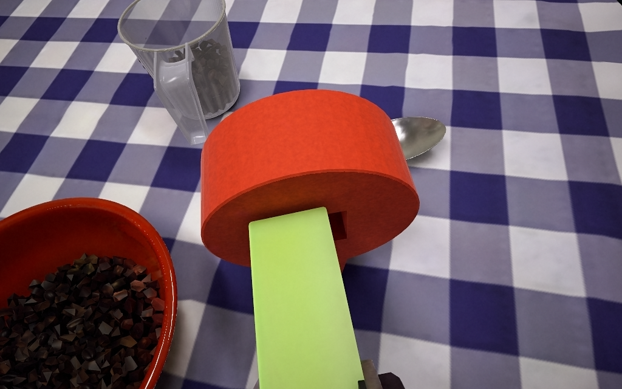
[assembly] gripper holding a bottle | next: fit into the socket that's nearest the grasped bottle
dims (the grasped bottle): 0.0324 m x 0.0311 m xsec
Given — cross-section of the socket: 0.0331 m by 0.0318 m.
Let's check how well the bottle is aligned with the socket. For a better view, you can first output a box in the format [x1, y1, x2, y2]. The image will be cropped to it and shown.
[130, 119, 400, 389]
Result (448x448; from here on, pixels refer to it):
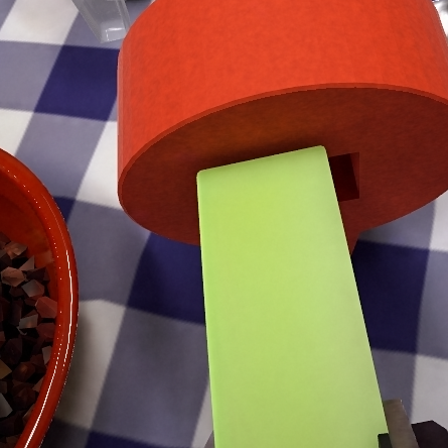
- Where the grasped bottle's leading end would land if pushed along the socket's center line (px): [268, 173]
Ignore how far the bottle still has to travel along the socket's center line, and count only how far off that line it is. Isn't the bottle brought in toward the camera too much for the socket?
Yes
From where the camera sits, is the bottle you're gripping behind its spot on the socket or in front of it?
In front
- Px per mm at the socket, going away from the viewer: 1.4
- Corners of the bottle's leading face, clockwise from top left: [198, 166], [321, 141], [331, 198], [225, 219]
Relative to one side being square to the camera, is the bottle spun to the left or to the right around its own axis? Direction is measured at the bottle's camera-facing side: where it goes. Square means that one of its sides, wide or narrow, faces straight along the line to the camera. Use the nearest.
Left
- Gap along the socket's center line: 3.1 mm
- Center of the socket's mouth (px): [303, 186]
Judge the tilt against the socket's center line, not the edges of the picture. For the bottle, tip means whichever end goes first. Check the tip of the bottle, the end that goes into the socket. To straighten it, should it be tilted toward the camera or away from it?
Toward the camera
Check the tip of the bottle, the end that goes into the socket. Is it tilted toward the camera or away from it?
Away from it
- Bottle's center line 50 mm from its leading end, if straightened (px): [297, 385]
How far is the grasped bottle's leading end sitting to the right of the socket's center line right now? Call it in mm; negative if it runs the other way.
-8.8
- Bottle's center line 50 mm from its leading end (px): [299, 381]
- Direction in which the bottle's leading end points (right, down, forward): [-0.16, -0.80, 0.58]
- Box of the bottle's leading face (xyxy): [198, 141, 331, 219]
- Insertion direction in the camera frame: [-0.15, -0.85, 0.50]
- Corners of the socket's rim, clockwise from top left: [235, 174], [359, 151], [360, 198], [255, 216]
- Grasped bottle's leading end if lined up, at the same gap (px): [304, 196]
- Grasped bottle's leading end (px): [270, 183]
